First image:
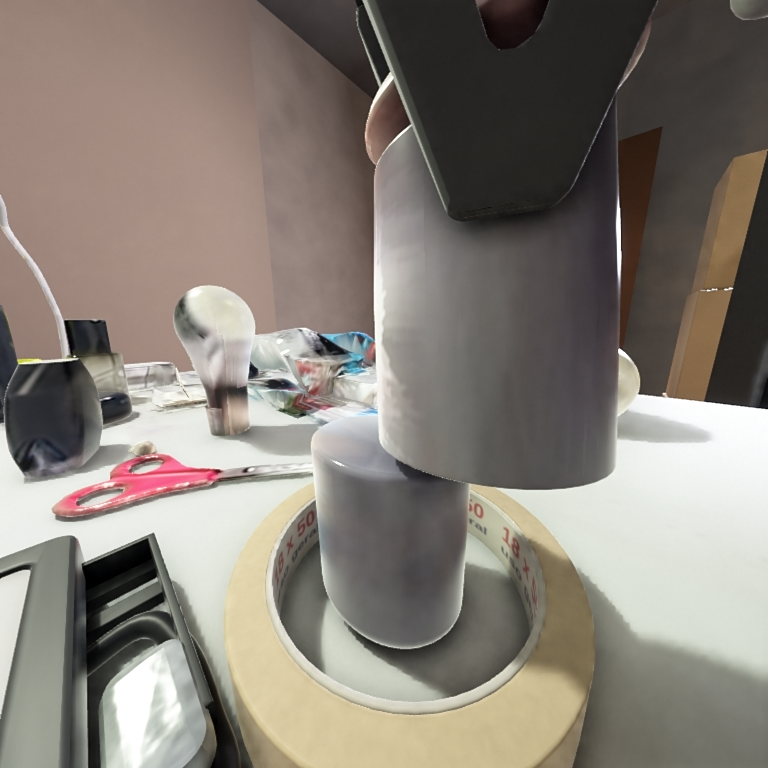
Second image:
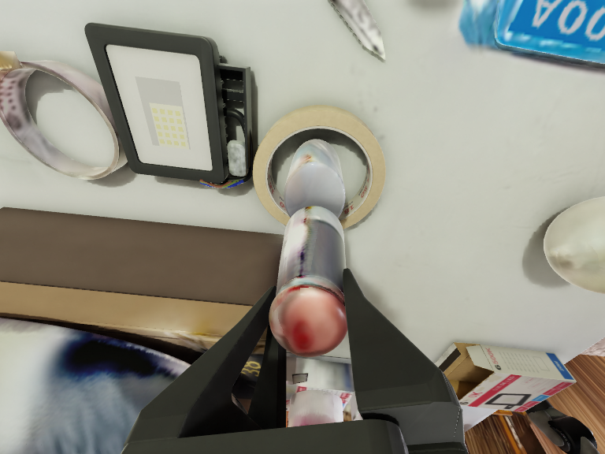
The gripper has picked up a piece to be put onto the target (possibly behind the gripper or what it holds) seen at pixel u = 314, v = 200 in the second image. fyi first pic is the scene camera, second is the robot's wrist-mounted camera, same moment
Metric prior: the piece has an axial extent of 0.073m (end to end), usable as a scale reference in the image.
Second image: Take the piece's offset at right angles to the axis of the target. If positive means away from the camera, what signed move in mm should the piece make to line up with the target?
-26.1 mm

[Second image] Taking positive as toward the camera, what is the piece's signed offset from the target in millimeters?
-26.1 mm

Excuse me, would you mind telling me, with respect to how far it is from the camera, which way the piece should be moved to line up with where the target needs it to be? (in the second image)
Nearer the camera

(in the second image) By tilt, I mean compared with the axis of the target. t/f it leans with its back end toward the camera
true

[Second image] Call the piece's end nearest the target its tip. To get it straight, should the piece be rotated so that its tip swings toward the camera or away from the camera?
Toward the camera

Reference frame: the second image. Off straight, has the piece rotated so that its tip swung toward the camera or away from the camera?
Away from the camera
